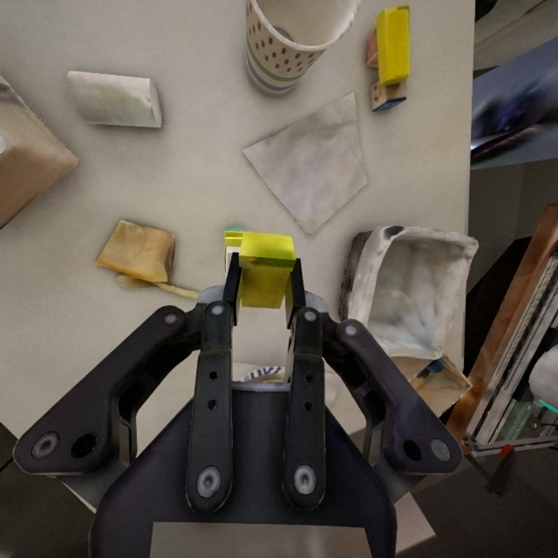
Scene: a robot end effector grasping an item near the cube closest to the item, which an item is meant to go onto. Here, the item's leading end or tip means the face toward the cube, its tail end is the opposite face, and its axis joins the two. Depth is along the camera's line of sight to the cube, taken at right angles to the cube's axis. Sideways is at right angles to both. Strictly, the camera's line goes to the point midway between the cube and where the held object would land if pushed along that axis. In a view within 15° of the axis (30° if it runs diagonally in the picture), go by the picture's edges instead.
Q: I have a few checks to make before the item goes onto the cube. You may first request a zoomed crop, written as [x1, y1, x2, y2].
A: [210, 210, 360, 360]
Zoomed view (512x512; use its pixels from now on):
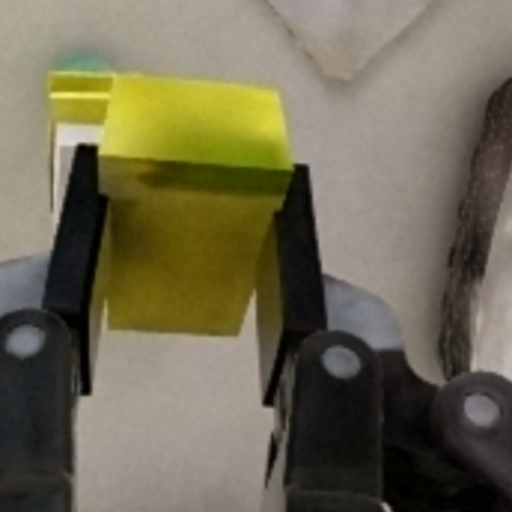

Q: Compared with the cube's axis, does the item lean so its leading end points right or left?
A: right

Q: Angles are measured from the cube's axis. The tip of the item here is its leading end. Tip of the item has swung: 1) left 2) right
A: 2

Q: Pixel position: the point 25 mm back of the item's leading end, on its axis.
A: [181, 300]

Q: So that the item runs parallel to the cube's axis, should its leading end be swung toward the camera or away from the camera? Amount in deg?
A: away, 13°

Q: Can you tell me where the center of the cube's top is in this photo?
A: [122, 212]

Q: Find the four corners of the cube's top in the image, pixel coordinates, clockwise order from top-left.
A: [55, 144], [192, 150], [183, 274], [52, 274]

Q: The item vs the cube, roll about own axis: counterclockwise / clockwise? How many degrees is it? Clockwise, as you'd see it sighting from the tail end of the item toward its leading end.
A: counterclockwise, 1°

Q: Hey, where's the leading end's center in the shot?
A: [184, 219]

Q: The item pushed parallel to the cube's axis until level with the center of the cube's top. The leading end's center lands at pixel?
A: [171, 198]
